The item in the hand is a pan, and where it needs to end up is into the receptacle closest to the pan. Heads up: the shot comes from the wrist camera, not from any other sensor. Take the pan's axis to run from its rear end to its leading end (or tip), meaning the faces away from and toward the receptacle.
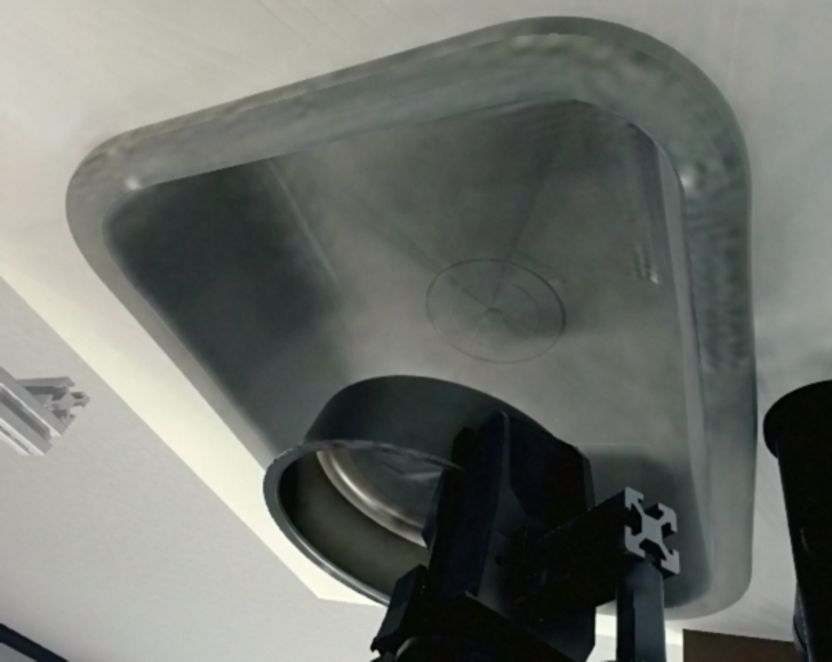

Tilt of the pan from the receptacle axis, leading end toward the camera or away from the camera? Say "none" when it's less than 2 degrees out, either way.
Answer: none
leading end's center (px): (448, 469)
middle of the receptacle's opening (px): (451, 449)
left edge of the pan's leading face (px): (323, 423)
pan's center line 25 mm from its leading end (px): (423, 538)
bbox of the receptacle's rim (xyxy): [52, 53, 727, 622]
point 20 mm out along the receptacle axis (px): (436, 501)
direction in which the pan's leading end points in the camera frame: [0.31, -0.66, 0.69]
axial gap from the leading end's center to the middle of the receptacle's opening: 0.88 cm
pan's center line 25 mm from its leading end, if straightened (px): (428, 540)
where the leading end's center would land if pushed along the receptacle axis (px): (455, 446)
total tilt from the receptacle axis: 4 degrees
